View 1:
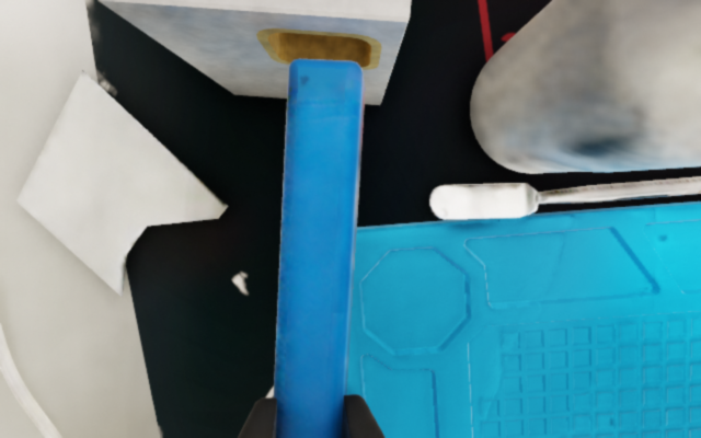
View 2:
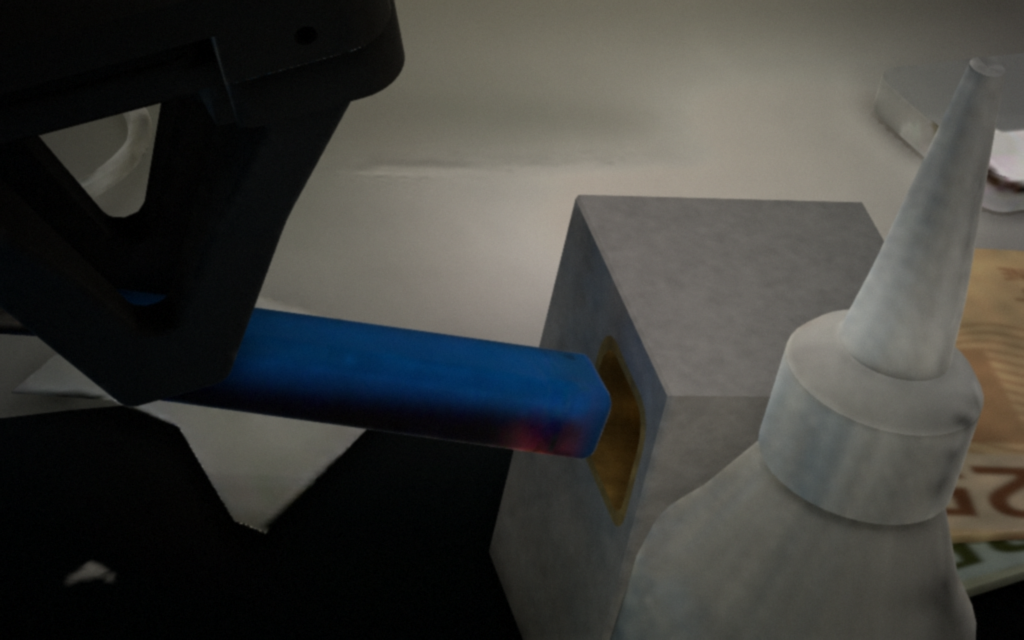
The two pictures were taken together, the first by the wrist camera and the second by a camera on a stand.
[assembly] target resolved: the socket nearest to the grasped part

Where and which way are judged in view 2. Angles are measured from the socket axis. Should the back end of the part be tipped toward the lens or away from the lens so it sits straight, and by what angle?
Away from the lens, 7°
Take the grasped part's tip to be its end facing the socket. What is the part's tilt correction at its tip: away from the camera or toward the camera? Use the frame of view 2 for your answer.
The tip needs 7° toward the camera.
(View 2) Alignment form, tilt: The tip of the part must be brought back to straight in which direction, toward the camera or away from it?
The tip must be brought back 7° toward the camera.
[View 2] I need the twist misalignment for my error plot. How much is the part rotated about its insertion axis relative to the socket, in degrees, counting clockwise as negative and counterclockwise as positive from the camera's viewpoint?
6°
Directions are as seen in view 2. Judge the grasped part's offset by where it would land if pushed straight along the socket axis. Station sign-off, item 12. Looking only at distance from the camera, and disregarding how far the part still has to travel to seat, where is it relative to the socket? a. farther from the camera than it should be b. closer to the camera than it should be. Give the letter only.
b
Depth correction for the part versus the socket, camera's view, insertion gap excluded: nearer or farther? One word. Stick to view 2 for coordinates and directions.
farther
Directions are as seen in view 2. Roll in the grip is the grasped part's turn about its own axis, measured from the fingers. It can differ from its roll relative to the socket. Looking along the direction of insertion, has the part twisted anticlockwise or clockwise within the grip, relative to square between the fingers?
anticlockwise
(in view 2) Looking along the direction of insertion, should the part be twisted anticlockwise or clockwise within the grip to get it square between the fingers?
clockwise
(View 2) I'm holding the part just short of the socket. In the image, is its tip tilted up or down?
Down
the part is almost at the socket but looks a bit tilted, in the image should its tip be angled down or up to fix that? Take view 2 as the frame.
its tip should be angled up.
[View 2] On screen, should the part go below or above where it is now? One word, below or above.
below
